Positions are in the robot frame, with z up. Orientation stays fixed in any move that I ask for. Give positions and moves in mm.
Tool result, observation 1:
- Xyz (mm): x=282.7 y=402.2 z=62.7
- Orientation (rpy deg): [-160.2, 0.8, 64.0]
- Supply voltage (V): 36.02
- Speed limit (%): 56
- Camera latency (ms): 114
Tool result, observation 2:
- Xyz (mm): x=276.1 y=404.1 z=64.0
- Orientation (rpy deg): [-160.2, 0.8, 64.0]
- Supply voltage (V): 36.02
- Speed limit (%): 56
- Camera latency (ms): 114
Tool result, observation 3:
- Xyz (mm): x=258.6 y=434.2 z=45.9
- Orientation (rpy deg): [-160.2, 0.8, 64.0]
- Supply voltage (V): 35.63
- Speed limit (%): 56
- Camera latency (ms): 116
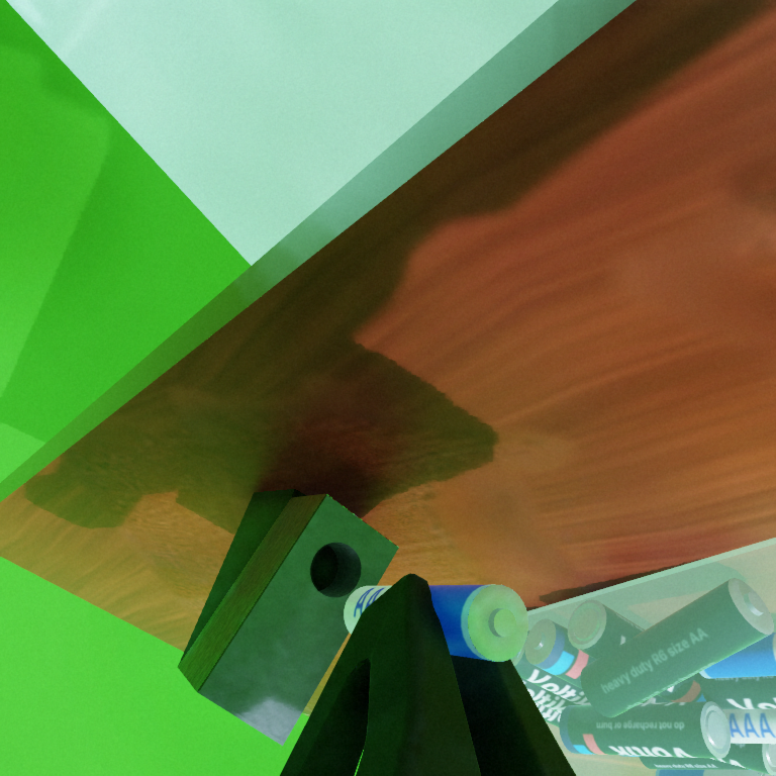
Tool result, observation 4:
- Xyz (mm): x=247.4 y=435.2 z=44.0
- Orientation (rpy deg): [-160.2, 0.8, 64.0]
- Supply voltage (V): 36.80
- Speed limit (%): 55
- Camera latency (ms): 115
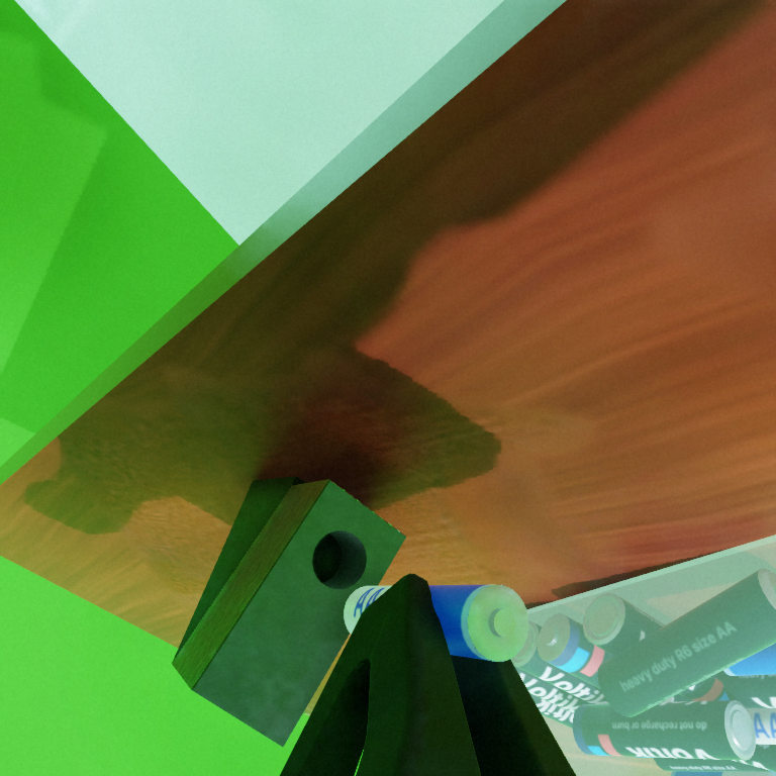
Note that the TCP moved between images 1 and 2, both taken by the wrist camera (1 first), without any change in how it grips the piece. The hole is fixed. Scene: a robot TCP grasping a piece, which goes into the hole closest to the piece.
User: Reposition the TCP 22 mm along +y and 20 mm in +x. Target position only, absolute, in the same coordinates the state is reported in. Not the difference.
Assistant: x=267.4 y=457.2 z=44.0
